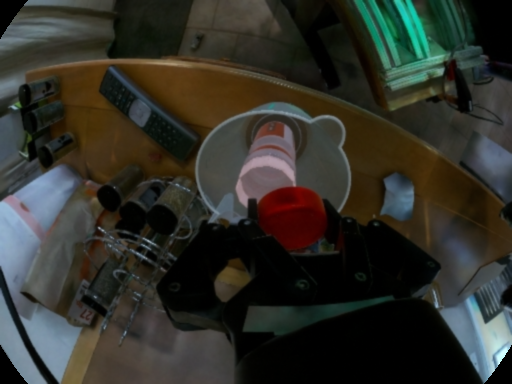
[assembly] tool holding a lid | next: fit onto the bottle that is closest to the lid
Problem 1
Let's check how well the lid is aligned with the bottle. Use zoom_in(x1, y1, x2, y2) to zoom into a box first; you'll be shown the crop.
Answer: zoom_in(220, 120, 380, 280)
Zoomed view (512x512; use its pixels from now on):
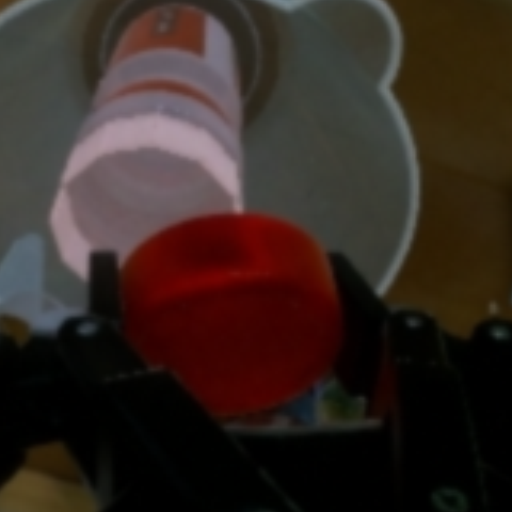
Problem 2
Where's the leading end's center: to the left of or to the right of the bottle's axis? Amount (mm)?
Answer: right, 20.0 mm
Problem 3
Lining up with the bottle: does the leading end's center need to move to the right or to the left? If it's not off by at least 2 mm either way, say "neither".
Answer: left
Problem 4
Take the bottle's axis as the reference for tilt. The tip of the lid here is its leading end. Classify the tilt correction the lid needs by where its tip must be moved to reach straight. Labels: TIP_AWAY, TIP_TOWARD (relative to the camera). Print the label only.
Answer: TIP_AWAY
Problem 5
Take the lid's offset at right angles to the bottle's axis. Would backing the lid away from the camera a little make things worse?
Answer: Yes
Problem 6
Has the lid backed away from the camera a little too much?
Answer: Yes
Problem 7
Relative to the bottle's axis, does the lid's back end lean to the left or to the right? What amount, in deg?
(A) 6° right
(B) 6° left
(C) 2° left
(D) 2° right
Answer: A
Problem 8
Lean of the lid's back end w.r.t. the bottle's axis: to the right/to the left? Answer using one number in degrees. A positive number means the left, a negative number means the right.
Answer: -6
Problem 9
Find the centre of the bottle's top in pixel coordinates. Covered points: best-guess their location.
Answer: [146, 230]
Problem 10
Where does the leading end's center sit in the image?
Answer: [223, 294]
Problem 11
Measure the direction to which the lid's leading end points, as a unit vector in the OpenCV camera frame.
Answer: [0.01, -0.68, 0.73]
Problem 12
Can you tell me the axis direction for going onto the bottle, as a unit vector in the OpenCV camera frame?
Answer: [0.13, -0.56, 0.82]
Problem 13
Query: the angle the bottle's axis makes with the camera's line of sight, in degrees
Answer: 34°
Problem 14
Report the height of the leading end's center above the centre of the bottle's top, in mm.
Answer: 6.8 mm
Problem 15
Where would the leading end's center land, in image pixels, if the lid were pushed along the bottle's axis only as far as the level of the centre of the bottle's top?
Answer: [223, 277]
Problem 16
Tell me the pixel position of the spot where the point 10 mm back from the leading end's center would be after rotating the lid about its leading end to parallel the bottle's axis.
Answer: [223, 320]
